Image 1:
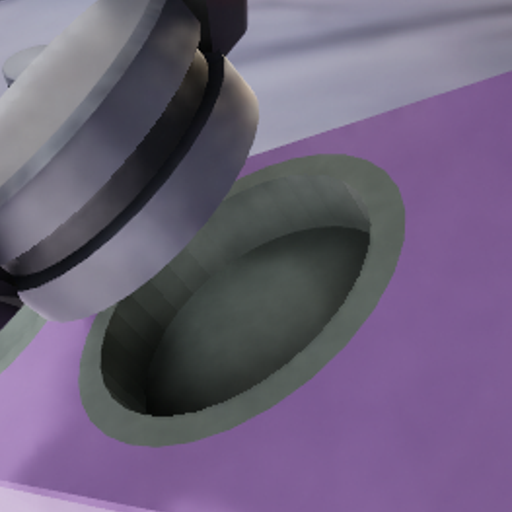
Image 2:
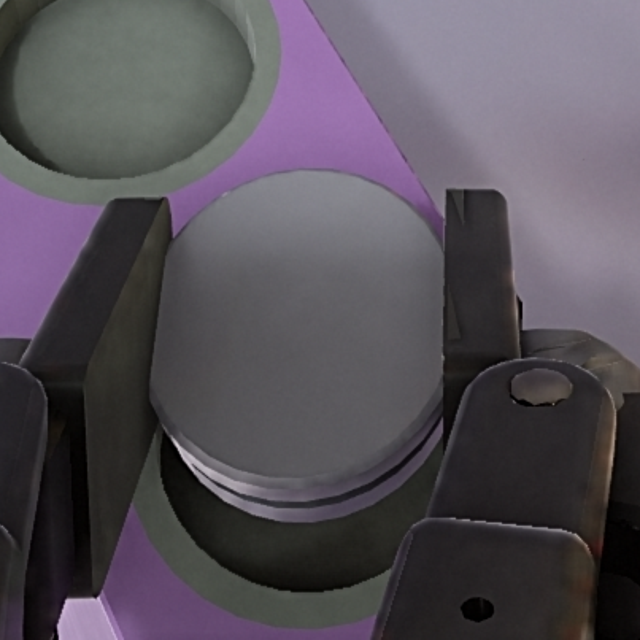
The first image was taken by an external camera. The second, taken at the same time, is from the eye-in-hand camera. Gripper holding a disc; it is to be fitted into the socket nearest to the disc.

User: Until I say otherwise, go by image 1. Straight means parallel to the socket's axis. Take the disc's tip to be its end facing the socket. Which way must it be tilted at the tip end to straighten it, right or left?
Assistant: left
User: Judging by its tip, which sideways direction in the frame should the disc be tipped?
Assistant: Left
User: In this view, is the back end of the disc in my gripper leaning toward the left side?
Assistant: Yes
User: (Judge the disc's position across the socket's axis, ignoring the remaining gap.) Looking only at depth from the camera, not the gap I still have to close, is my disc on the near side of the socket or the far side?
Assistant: It's on the far side.
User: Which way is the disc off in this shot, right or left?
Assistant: It's off to the left.
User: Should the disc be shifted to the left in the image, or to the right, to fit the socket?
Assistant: It should be shifted to the right.
